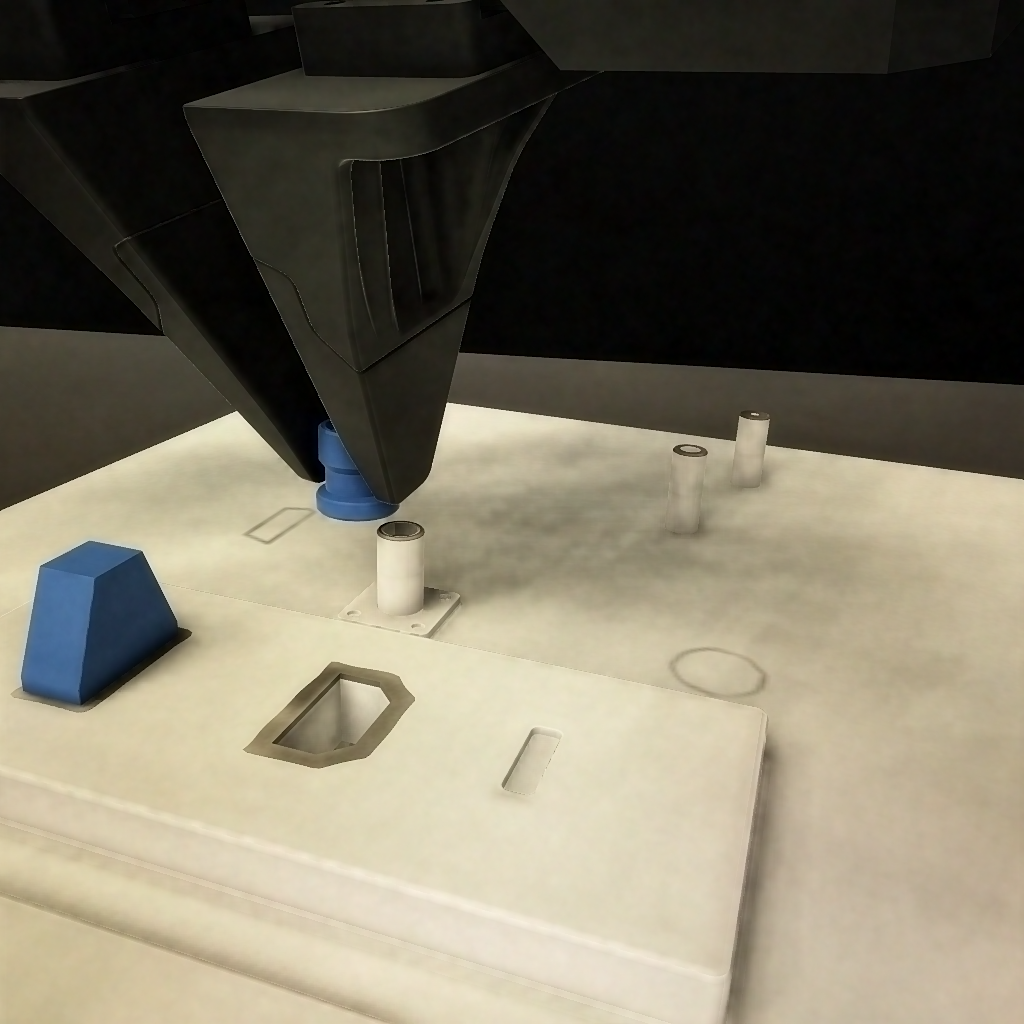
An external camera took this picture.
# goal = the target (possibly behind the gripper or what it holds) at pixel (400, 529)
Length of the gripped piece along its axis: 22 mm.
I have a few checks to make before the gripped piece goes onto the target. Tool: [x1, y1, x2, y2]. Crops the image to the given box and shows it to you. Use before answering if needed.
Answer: [250, 400, 450, 600]
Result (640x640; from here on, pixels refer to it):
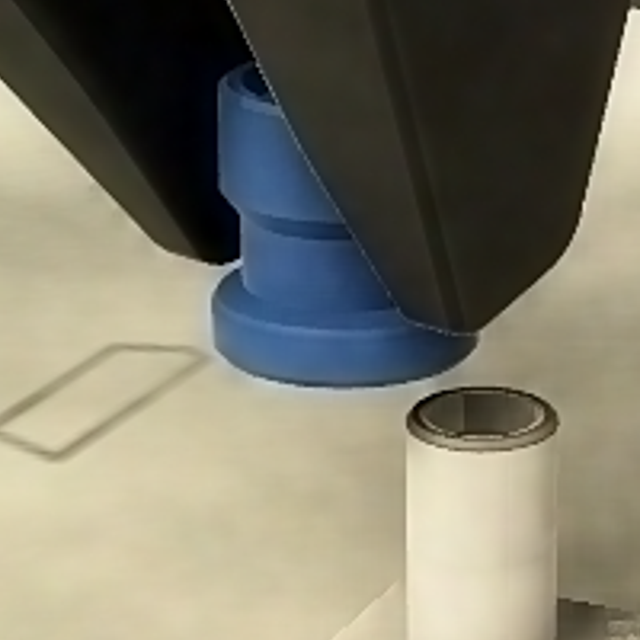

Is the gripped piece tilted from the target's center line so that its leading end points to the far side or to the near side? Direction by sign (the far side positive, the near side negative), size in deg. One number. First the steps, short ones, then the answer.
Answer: Leading end at [346, 345]
10 mm back along its center line: [345, 171]
If it were straight, that would be at [344, 172]
The difference has a component of 1.7 px to the far side
At about 5.82 px/mm, that's 1.7 / 5.82 = 0.3 mm
Its upper end leans asin(0.3 / 10) = 2° that way, so its leading end points to the near side
Answer: -2

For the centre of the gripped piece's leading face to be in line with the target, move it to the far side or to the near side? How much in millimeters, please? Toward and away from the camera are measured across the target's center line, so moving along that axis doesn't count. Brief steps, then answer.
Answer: Leading end at [346, 345], target at [482, 413]
Gap along the axis ≈ 3.1 mm
Pushed straight on, it lands at [347, 397]
Its miss has a component of 16.2 px to the far side
Scale that way ≈ 6.94 px/mm
Offset = 16.2 / 6.94 = 2.3 mm
Answer: Near side, 2.3 mm

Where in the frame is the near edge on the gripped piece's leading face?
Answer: [344, 391]

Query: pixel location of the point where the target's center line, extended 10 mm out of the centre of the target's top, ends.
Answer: [482, 242]

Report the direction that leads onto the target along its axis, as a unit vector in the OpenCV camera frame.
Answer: [-0.05, 0.93, 0.37]
